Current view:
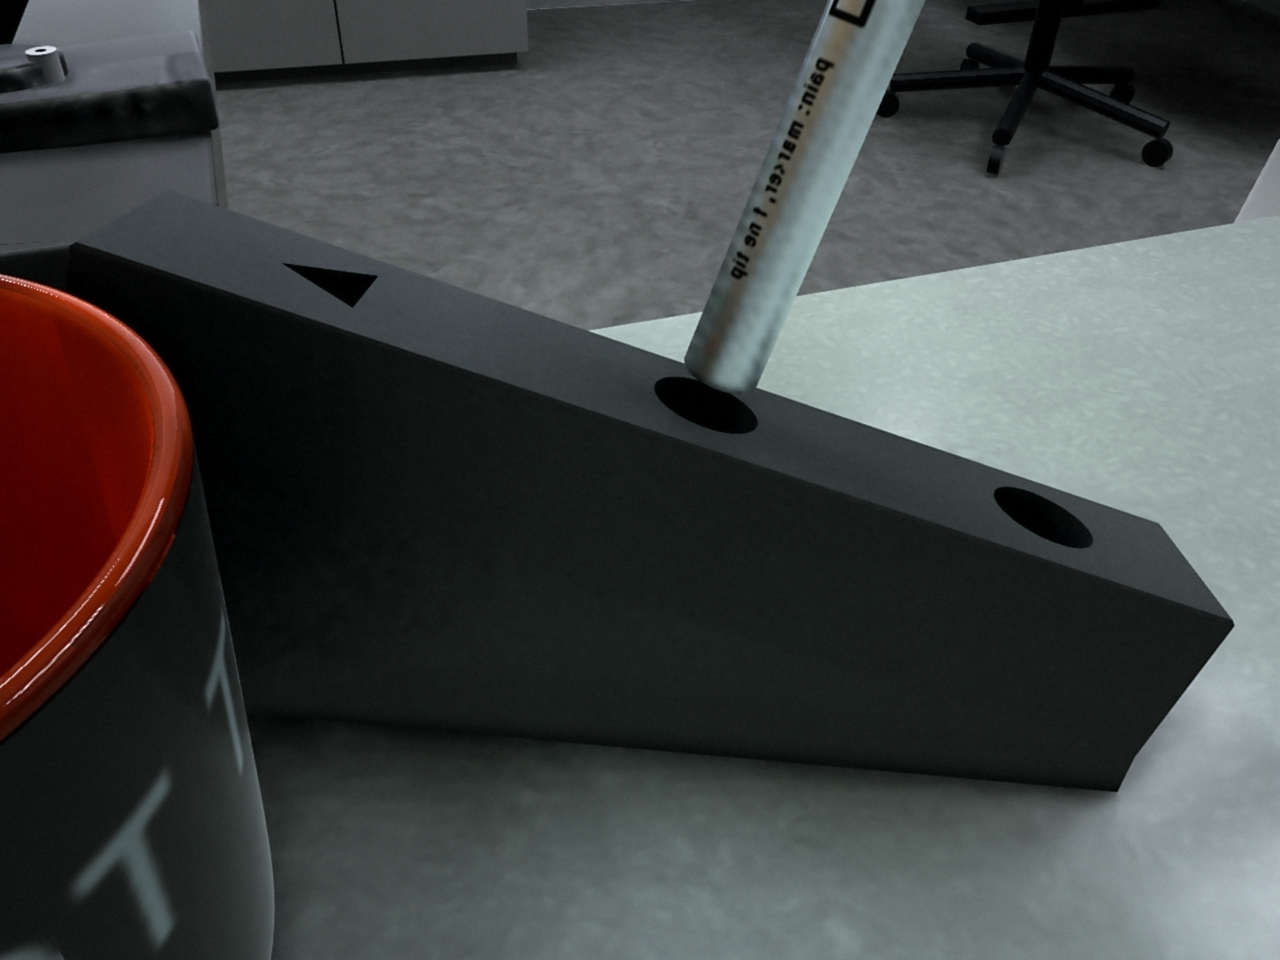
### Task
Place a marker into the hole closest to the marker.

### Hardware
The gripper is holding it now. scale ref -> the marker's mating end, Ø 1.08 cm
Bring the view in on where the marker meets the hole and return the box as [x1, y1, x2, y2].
[510, 40, 950, 480]
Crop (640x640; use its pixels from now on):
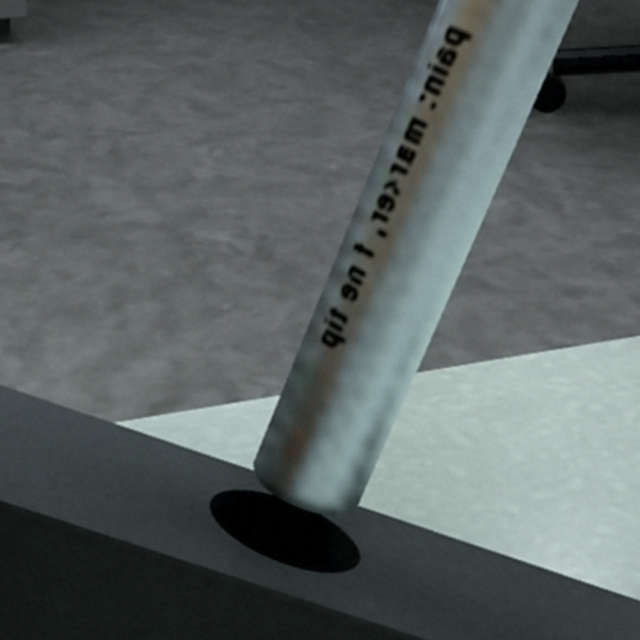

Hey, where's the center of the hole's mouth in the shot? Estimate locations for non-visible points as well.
[285, 530]

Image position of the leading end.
[301, 492]

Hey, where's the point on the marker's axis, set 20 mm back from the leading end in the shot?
[383, 297]

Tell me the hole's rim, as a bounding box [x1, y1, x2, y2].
[209, 489, 359, 573]

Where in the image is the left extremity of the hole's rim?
[211, 499]

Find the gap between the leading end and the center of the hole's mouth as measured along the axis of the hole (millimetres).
4.5

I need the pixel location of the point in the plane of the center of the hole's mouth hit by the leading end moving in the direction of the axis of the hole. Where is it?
[285, 532]

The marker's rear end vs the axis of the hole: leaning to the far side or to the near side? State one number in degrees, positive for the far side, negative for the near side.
3

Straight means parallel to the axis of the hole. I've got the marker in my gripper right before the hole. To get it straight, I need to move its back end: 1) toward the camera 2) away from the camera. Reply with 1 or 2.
1

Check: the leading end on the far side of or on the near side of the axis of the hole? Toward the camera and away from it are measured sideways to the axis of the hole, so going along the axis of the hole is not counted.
Near side

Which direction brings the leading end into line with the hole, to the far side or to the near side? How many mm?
0.7 mm to the far side
